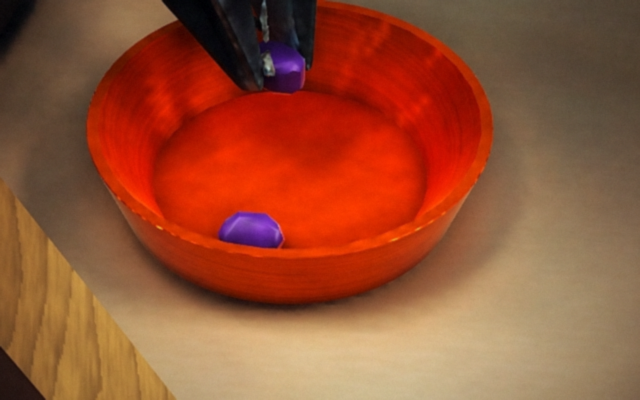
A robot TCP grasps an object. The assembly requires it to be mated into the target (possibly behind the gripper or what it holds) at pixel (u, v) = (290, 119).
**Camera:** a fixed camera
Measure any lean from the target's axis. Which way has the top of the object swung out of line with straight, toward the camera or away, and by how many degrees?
Away from the camera, 4°
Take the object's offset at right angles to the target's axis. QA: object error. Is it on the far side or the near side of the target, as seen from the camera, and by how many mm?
Far side, 5.8 mm
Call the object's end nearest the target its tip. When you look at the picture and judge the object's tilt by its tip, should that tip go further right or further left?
The tip should go further right.
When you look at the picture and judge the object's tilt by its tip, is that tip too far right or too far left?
The tip is too far left.
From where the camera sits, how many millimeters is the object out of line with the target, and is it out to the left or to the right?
3.3 mm, to the left
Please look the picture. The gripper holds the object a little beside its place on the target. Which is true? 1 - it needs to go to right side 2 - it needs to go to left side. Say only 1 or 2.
1
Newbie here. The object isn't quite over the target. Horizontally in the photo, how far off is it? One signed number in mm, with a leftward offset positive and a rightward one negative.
+3.3 mm
